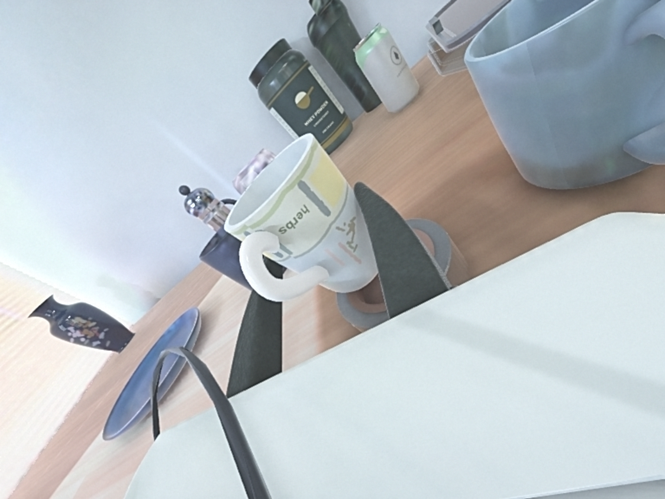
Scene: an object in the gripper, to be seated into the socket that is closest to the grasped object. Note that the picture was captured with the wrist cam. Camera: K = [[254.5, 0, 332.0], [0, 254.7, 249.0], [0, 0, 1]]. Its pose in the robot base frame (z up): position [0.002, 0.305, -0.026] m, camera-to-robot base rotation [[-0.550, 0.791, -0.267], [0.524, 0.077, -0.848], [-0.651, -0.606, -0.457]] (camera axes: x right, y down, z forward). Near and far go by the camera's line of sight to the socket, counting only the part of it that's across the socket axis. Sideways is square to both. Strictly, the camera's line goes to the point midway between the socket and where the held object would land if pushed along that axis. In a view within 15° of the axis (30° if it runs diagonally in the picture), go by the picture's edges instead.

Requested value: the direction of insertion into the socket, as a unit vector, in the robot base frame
[0.00, 0.00, -1.00]

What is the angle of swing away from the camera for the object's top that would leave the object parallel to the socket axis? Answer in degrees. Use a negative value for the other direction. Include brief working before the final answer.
If it were straight, the object would be seen about 56° from end-on
It's seen about 53° from end-on
Its top leans 56 - 53 = 3° toward the camera, so its bottom points away from the camera
Answer: 3

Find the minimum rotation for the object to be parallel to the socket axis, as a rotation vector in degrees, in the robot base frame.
[3, -2, 0]

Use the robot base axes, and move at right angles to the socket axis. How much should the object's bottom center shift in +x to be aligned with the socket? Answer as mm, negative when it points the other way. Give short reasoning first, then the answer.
Move down in the image ≈ -12.6 mm, along [0.93, -0.36, 0.00]
Move away from the camera ≈ -19.2 mm, along [-0.36, -0.93, 0.00]
x: -12.6 × 0.93 + -19.2 × -0.36 = -4.8 mm
Answer: -4.8

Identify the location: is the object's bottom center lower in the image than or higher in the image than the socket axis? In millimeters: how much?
12.6 mm lower

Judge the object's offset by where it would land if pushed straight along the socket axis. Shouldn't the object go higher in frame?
Yes

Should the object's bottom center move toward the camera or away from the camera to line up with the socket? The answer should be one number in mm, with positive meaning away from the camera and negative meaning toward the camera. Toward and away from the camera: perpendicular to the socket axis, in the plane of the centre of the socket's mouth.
-19.2

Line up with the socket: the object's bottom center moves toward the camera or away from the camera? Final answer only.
toward
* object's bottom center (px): [357, 264]
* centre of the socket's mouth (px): [385, 267]
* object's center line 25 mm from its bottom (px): [336, 245]
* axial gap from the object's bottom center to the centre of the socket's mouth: 4.4 mm
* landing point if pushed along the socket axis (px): [361, 268]
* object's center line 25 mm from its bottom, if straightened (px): [336, 244]
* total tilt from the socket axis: 4°
